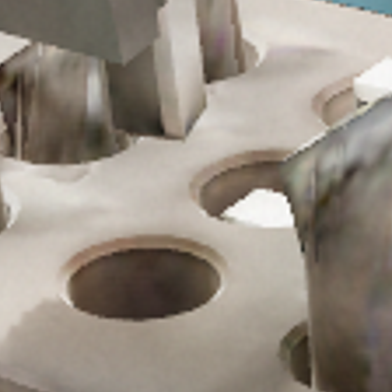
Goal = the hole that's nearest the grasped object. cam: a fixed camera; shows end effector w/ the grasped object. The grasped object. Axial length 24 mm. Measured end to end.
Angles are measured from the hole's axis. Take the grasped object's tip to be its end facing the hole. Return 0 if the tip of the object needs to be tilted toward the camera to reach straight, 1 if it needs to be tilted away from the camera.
0
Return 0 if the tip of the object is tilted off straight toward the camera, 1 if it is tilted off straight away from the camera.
1
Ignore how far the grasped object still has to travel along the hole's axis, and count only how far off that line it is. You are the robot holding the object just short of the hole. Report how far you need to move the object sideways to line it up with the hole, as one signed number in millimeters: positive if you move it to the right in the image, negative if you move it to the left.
-2.0 mm
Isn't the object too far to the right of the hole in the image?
Yes
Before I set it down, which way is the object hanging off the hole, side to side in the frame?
Right
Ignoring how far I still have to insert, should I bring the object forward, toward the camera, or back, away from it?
I should bring it forward.
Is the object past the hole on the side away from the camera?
Yes
